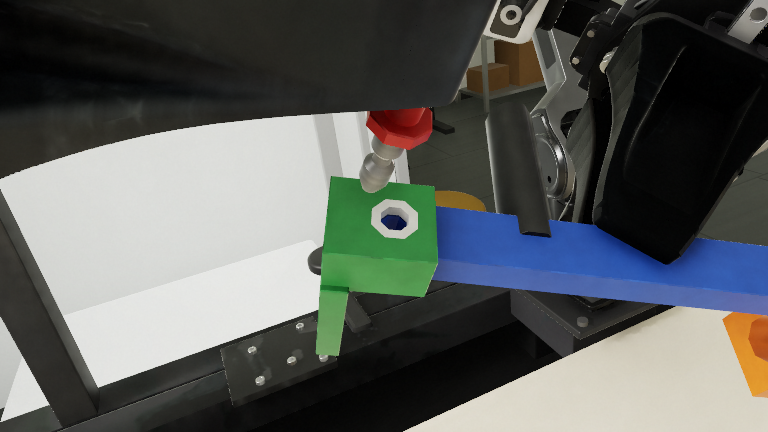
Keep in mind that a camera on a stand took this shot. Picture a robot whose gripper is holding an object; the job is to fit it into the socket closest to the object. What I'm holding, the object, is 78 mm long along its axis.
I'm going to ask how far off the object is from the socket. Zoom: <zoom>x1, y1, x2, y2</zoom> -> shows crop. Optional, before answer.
<zoom>260, 50, 510, 300</zoom>
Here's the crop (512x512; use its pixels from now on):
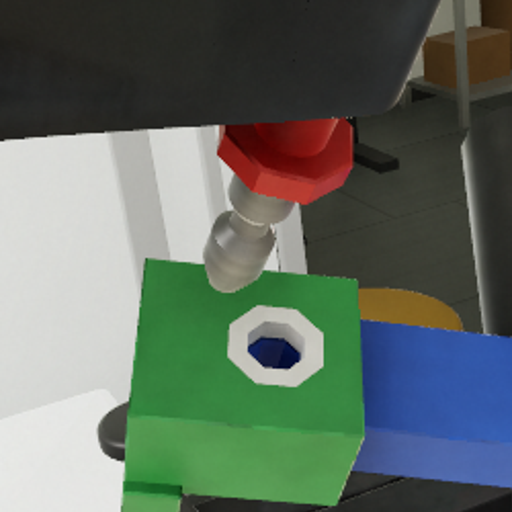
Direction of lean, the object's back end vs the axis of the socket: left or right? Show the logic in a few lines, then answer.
Leading end at [223, 281]
10 mm back along its center line: [252, 216]
If it were straight, that would be at [234, 212]
The difference has a component of 17.8 px right
At about 11.02 px/mm, that's 17.8 / 11.02 = 1.6 mm
Its back end leans asin(1.6 / 10) = 9° that way, so its leading end points left
So: Right
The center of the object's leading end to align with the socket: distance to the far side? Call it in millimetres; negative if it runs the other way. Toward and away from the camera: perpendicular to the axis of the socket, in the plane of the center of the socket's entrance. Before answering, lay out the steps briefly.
Leading end at [223, 281], socket at [276, 345]
Gap along the axis ≈ 17.2 mm
Pushed straight in, it lands at [207, 378]
Its miss has a component of 45.6 px to the near side
Scale that way ≈ 7.23 px/mm
Offset = 45.6 / 7.23 = 6.3 mm
So: 6.3
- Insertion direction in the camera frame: [-0.13, 0.58, 0.80]
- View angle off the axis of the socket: 36°
